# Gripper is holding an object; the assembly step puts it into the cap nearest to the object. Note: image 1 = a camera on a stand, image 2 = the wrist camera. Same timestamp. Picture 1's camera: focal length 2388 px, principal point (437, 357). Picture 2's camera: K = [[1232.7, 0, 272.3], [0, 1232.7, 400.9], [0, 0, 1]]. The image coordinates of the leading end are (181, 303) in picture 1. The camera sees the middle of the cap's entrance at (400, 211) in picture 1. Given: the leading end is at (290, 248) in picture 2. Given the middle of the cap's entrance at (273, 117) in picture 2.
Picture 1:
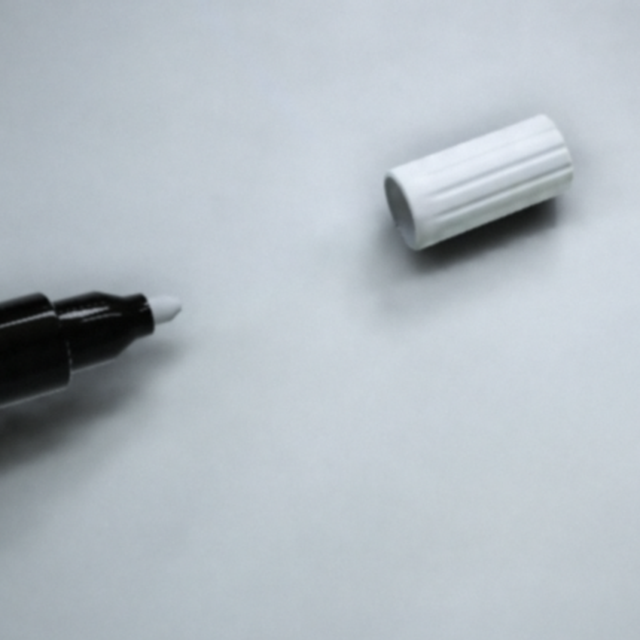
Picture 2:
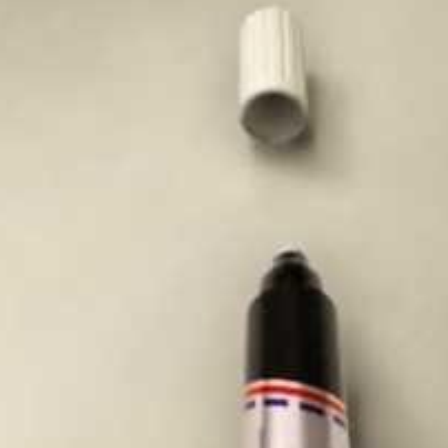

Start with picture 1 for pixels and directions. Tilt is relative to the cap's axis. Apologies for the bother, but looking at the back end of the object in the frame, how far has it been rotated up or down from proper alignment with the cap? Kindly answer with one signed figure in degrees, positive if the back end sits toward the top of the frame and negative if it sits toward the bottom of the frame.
+5°

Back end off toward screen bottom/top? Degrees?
Toward screen top, 5°

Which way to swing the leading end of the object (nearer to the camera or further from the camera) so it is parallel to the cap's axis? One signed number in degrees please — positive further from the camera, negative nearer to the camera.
-10

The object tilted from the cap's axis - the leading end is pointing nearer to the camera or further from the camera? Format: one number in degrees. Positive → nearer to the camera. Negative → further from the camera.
-10

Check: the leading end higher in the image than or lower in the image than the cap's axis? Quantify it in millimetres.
1.3 mm lower

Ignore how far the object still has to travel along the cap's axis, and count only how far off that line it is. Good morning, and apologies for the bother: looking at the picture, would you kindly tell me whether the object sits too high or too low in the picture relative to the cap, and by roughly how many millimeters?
Too low, by 1.3 mm

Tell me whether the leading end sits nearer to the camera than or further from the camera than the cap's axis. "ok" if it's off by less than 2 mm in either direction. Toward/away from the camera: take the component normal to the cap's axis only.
nearer
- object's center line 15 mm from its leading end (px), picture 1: (90, 329)
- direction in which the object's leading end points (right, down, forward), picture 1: [0.87, -0.27, 0.41]
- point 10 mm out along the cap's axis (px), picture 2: (274, 150)
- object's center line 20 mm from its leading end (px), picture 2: (292, 316)
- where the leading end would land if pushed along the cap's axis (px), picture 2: (285, 109)
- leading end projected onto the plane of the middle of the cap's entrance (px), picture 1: (407, 217)
